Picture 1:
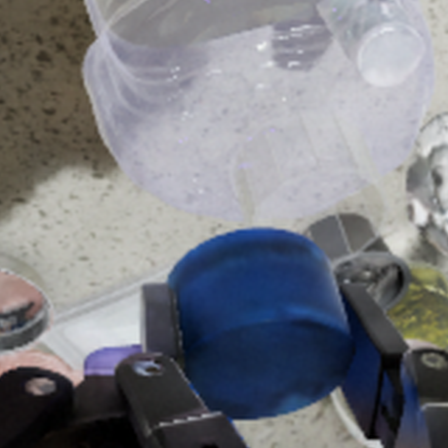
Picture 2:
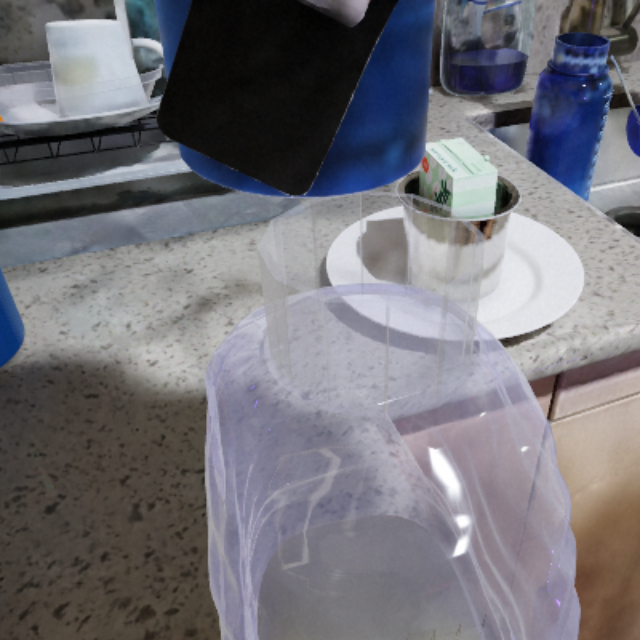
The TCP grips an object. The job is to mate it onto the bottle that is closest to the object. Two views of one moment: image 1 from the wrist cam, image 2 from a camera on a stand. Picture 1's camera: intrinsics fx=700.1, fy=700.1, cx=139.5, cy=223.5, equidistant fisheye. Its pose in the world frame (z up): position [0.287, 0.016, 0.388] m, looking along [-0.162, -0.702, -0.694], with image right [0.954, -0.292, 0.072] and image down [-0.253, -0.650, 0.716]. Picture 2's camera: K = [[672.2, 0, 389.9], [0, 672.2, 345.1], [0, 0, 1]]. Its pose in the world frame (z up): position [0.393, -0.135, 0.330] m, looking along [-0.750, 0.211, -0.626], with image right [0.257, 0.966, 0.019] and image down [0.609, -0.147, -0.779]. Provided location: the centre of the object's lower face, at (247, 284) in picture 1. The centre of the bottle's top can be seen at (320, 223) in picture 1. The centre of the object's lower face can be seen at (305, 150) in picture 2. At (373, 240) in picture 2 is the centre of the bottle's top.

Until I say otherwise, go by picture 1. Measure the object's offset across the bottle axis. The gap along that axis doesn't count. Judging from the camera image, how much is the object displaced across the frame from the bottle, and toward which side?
21.2 mm toward the left
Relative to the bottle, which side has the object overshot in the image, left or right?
Left
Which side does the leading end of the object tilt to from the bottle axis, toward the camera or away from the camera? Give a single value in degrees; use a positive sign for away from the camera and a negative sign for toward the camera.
1
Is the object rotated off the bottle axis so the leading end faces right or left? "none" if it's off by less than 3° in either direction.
none
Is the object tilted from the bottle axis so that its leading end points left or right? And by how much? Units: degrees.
right, 1°
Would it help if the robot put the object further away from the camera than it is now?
No
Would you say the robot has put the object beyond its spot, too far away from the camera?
Yes
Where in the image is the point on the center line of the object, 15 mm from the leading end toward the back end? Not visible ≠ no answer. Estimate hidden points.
(257, 334)
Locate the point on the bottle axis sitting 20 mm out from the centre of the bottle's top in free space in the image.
(341, 287)
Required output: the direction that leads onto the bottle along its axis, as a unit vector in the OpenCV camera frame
[-0.07, -0.72, 0.69]
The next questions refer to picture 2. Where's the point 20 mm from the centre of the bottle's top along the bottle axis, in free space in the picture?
(373, 116)
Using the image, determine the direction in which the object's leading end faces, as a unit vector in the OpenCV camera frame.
[-0.03, 0.79, 0.61]
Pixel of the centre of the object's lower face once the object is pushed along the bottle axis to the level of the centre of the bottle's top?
(307, 188)
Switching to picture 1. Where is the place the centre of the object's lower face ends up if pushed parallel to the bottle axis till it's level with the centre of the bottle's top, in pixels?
(242, 262)
